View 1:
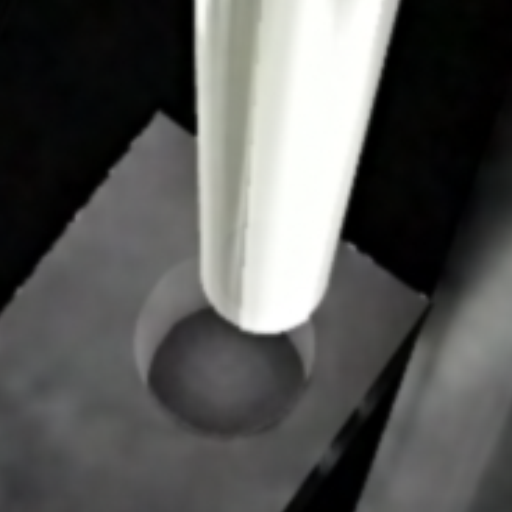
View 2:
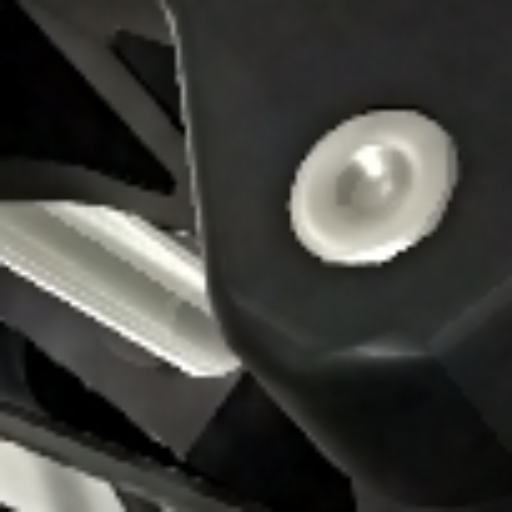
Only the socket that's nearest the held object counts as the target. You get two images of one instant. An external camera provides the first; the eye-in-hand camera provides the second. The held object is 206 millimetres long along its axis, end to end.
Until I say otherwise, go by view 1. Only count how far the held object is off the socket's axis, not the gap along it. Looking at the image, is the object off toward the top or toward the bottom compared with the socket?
It's off toward the top of the image.

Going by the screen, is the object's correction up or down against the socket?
The correction is down on the screen.

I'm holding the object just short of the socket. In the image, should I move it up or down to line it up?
down

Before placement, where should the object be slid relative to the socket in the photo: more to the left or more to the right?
It should be slid more to the left.

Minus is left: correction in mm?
-3 mm
